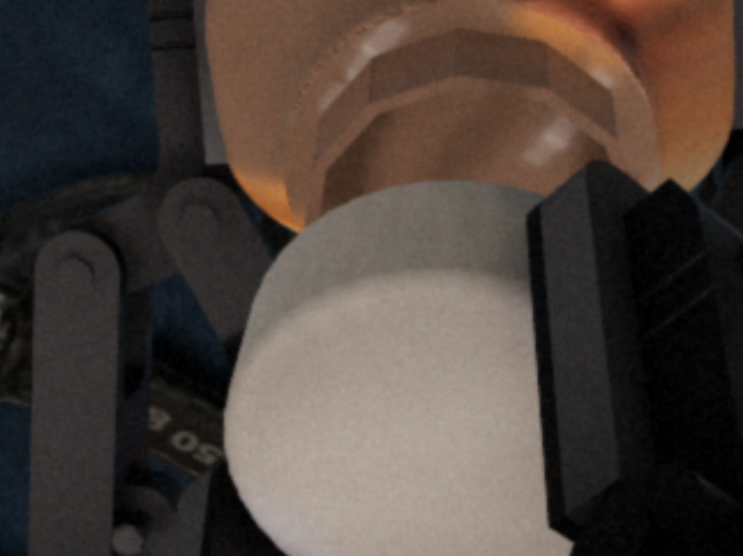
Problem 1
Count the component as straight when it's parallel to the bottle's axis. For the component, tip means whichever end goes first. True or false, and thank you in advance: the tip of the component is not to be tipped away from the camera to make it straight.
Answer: False
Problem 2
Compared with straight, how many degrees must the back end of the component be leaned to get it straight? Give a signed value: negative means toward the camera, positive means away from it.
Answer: -2°
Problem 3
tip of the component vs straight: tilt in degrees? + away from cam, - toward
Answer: -2°
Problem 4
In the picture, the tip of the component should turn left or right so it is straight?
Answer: left
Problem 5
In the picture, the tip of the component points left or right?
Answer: right
